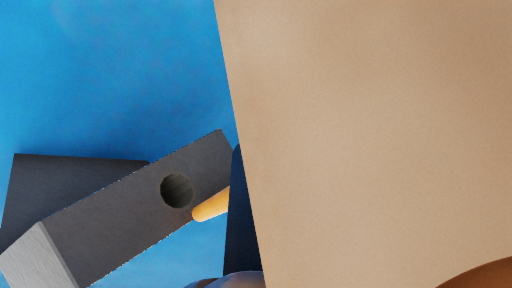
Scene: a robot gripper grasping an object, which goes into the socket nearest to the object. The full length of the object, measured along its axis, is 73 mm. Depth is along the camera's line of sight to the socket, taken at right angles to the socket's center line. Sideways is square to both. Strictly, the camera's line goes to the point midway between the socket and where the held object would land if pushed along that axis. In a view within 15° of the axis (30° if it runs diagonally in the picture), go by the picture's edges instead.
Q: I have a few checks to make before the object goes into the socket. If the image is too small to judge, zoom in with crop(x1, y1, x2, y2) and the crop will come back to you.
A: crop(110, 128, 270, 288)
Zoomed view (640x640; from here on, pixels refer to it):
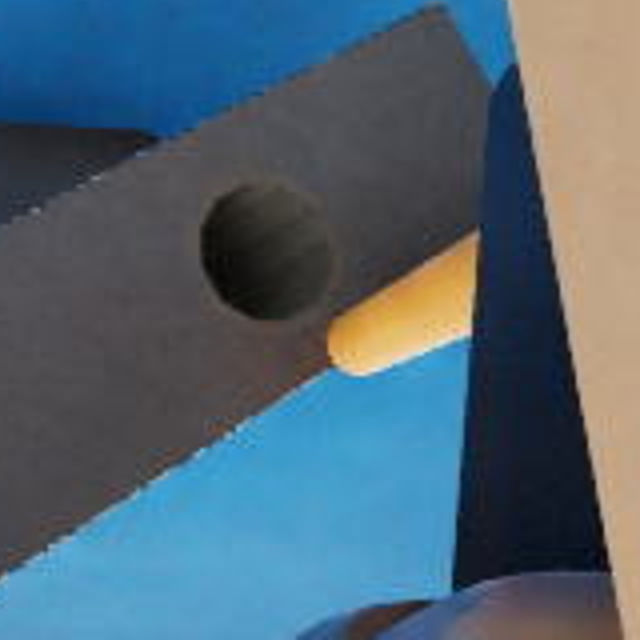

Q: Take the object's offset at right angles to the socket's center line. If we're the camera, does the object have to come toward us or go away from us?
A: toward us

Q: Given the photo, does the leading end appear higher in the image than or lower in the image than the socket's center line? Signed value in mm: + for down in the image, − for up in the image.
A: 7.6

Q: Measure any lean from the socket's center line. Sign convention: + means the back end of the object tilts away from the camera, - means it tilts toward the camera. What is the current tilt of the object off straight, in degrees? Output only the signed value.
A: +4

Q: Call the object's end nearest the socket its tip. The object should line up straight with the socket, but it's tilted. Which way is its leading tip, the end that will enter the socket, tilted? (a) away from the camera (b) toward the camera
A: b

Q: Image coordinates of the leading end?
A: [350, 346]

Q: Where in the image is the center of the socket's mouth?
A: [267, 251]

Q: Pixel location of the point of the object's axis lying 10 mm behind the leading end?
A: [437, 302]

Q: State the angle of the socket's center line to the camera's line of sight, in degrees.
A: 30

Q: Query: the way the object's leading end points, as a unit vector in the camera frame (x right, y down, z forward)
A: [-0.58, 0.35, 0.73]

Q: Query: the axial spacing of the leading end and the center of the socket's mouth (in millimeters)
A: 0.9

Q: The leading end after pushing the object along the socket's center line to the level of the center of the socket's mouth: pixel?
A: [344, 349]

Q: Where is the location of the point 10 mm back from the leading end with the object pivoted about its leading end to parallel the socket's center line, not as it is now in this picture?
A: [430, 308]

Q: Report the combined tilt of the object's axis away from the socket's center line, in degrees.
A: 4
